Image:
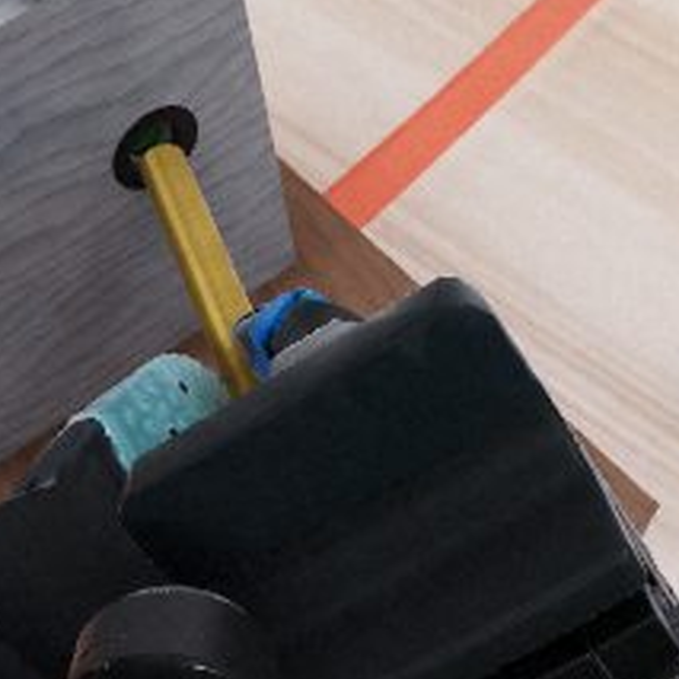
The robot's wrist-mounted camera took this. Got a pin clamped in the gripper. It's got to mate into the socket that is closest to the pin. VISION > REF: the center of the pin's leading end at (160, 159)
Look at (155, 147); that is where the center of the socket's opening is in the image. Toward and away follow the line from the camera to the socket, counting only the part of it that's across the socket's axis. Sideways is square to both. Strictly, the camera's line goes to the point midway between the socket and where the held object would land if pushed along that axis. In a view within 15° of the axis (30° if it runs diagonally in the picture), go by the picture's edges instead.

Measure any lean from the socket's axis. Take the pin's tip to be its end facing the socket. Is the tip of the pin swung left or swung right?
It's swung right.
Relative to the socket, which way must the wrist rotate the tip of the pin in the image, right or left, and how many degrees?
Left, 14.8 degrees
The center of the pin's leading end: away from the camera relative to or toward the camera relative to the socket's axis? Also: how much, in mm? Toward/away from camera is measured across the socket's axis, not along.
toward, 3.8 mm
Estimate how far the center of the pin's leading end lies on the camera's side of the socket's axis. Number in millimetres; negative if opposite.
3.8
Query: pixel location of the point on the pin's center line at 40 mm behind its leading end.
(238, 347)
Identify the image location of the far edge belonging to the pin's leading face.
(170, 170)
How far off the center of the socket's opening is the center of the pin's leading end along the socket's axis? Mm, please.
5.6 mm
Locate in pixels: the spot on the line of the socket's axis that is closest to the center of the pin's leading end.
(172, 166)
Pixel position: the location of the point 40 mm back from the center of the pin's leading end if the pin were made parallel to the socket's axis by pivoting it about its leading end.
(302, 312)
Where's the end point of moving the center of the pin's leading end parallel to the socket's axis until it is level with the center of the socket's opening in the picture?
(143, 140)
